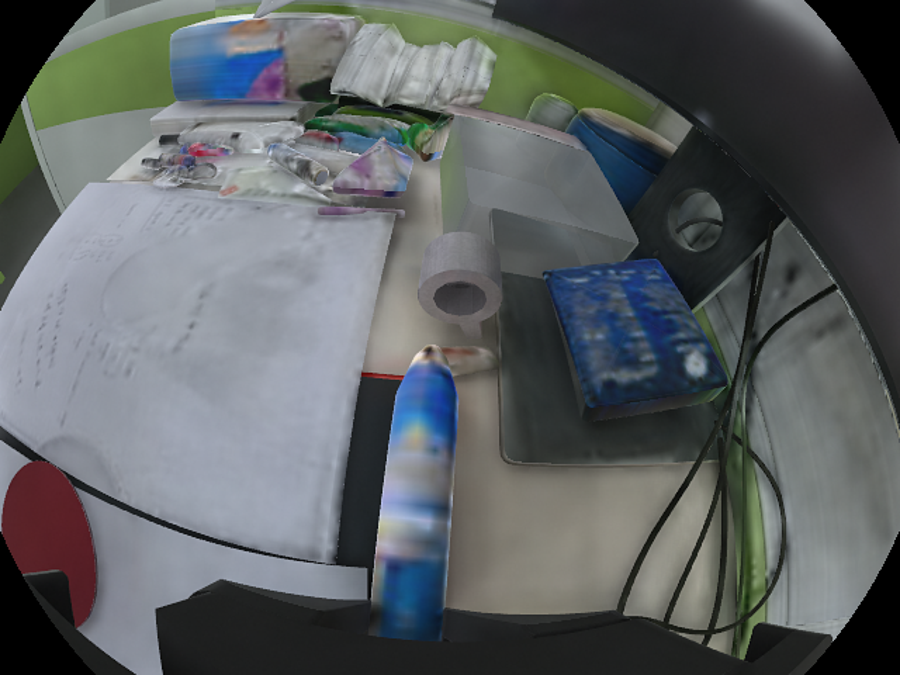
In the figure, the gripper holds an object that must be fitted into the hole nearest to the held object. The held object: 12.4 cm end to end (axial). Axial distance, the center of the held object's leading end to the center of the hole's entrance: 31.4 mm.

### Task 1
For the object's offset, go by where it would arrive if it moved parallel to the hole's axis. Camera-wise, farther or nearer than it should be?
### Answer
Nearer

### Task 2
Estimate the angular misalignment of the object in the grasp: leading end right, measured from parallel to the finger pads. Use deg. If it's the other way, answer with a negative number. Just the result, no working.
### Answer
0
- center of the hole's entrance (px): (460, 299)
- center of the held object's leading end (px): (432, 348)
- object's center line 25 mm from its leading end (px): (426, 404)
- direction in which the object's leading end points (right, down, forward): [0.07, -0.83, 0.56]
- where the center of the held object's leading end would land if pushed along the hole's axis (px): (437, 291)
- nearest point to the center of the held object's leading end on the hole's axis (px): (457, 355)
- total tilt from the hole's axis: 1°
